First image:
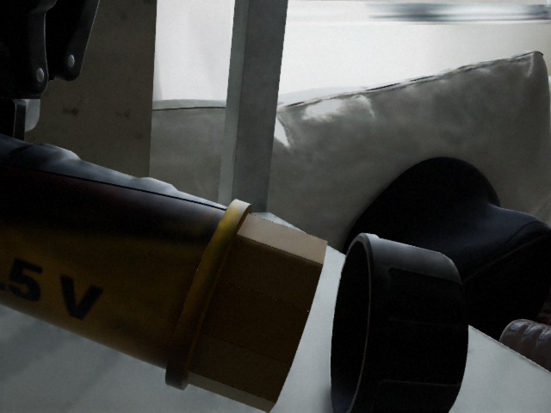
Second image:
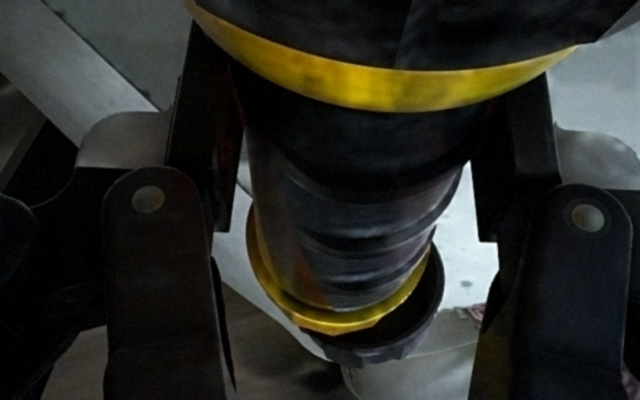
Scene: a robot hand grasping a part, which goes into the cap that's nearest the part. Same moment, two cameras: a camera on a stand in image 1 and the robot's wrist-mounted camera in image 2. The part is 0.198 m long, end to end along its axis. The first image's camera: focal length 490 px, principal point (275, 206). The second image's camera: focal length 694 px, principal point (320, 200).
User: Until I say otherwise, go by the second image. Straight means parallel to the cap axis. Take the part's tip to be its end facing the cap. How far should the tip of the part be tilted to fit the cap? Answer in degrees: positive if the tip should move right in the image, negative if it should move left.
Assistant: +5°
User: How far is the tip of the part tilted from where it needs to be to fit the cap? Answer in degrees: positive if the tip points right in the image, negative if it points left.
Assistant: -5°
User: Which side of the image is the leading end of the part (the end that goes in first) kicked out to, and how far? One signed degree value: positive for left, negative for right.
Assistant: 5°
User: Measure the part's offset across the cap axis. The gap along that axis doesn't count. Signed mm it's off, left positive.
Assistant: 9 mm
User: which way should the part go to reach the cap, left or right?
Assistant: right
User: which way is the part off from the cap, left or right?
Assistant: left
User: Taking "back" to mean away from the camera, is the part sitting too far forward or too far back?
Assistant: too far forward
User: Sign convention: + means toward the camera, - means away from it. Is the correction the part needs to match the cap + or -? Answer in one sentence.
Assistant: The correction is -.
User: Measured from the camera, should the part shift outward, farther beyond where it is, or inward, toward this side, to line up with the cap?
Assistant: Outward
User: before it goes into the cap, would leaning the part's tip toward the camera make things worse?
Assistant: no
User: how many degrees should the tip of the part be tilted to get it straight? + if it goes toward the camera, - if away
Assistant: +10°
